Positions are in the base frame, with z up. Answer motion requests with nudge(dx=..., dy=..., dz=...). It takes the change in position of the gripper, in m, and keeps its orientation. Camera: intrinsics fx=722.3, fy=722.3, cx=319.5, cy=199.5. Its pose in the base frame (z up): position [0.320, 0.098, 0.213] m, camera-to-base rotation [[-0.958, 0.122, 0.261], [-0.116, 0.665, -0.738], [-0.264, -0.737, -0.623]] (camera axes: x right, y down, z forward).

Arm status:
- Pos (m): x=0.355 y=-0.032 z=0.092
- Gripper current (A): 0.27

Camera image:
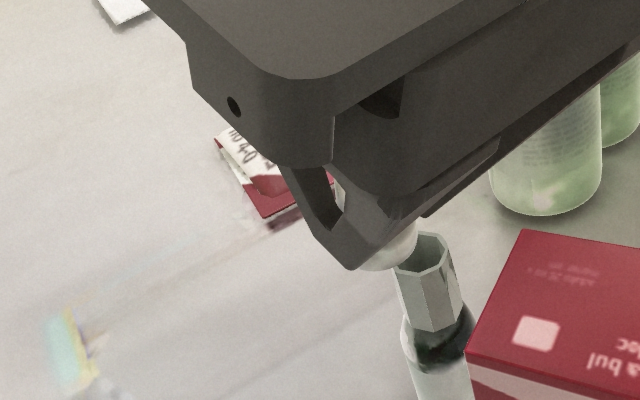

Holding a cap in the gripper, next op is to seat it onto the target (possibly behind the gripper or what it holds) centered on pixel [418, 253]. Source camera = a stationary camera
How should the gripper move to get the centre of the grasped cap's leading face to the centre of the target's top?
nudge(dx=-0.008, dy=-0.008, dz=-0.014)

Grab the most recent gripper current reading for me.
0.27 A
